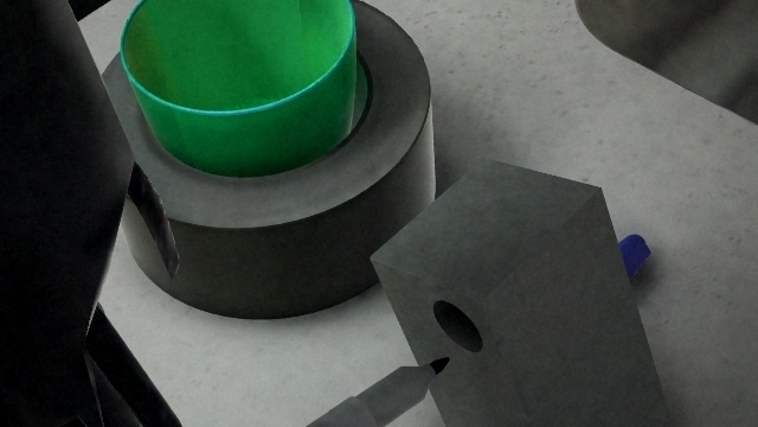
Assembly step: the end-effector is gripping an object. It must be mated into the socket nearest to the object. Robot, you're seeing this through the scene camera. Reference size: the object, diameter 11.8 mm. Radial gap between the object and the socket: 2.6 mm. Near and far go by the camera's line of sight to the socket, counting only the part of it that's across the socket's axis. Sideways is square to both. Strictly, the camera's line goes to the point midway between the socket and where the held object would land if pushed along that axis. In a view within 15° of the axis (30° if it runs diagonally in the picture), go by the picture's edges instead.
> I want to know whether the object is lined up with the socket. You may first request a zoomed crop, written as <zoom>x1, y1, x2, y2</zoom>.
<zoom>310, 227, 510, 427</zoom>
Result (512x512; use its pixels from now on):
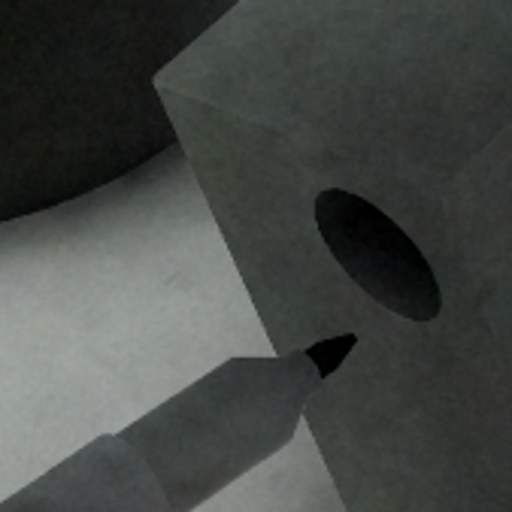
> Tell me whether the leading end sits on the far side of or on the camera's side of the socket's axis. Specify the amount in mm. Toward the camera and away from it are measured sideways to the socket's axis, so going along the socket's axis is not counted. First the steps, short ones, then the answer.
Leading end at (355, 336), socket at (376, 255)
Gap along the axis ≈ 4.4 mm
Pushed straight in, it lands at (384, 308)
Its miss has a component of 31.6 px away from the camera
Scale that way ≈ 4.0 px/mm
Offset = 31.6 / 4.0 = 7.9 mm
Answer: far side, 7.9 mm
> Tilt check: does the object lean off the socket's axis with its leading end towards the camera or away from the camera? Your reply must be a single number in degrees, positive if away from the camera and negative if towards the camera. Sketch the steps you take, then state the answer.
If it were straight, the object would be seen about 67° from end-on
It's seen about 61° from end-on
Its back end leans 67 - 61 = 6° towards the camera, so its leading end points away from the camera
Answer: 6
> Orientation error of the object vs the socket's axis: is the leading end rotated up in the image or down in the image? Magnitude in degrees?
down, 9°
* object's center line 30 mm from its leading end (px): (133, 486)
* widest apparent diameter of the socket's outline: 171 px
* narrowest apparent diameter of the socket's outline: 70 px
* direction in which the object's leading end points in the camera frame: [0.75, -0.43, 0.50]
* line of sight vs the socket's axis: 66°
